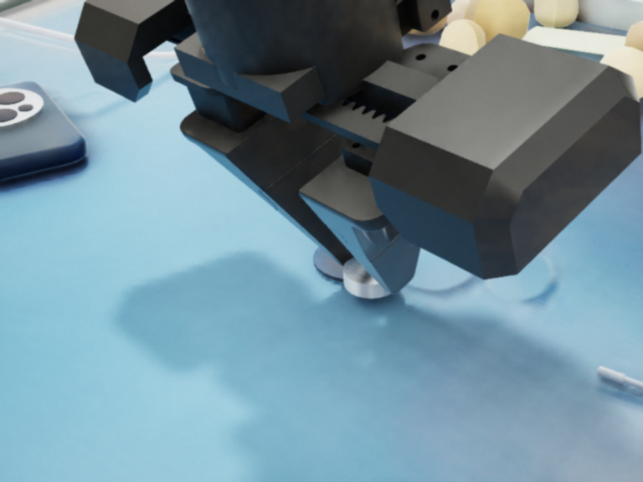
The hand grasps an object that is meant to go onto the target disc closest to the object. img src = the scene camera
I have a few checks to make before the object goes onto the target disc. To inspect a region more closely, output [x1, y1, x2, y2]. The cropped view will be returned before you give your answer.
[300, 210, 490, 400]
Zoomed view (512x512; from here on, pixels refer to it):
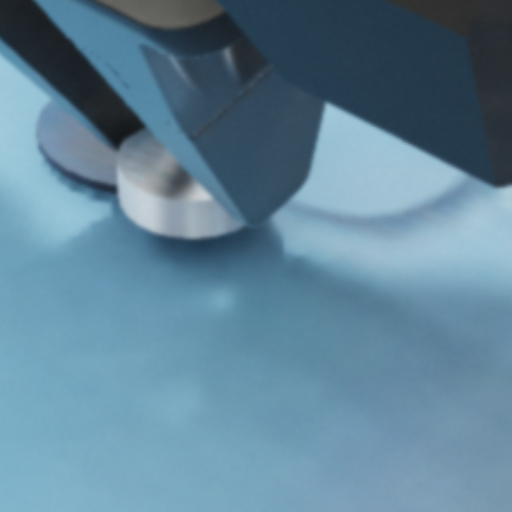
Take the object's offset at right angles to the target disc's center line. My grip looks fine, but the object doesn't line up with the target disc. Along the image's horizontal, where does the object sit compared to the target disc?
To the right of it.
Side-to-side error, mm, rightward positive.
7 mm
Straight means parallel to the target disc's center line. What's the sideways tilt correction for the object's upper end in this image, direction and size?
Right, 2°
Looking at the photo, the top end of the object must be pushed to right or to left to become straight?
right
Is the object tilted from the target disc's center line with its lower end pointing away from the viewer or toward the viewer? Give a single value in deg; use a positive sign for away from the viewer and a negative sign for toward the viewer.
2
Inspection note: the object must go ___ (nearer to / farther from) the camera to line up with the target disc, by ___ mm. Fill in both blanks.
Farther from, 19 mm
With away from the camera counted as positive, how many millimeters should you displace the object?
19 mm
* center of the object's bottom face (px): (194, 192)
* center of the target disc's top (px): (144, 126)
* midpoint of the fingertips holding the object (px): (197, 169)
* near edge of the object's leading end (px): (195, 238)
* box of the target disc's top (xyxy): [36, 70, 252, 186]
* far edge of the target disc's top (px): (146, 69)
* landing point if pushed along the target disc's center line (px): (194, 206)
